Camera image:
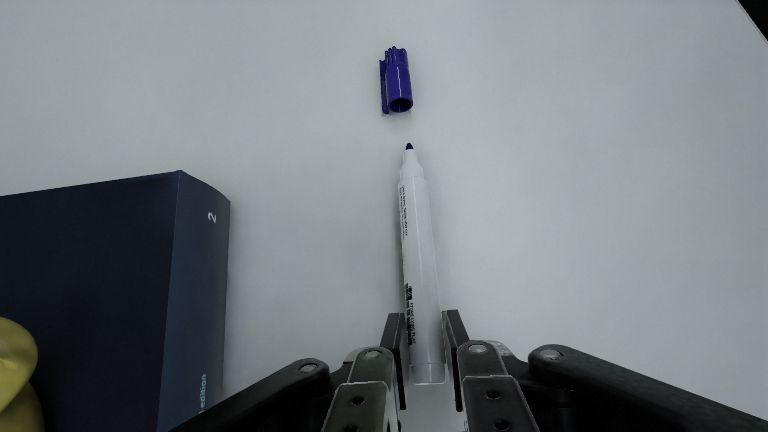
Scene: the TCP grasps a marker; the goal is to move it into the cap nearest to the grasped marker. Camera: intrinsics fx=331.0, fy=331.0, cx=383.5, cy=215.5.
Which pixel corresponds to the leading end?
[408, 143]
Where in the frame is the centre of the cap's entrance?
[400, 105]
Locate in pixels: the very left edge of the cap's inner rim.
[389, 106]
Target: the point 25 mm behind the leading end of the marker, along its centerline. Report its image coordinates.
[412, 179]
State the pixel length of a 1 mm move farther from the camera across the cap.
1.0
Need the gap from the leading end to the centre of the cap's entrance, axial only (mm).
28
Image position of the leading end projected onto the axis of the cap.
[404, 146]
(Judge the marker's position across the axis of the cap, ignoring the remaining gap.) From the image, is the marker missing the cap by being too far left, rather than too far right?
No
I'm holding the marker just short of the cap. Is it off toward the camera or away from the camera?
It's off toward the camera.
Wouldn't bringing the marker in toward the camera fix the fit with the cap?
No
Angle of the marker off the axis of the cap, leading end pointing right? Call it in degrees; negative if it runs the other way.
+1
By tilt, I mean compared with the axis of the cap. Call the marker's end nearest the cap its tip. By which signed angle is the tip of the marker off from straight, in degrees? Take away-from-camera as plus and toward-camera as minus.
+12°
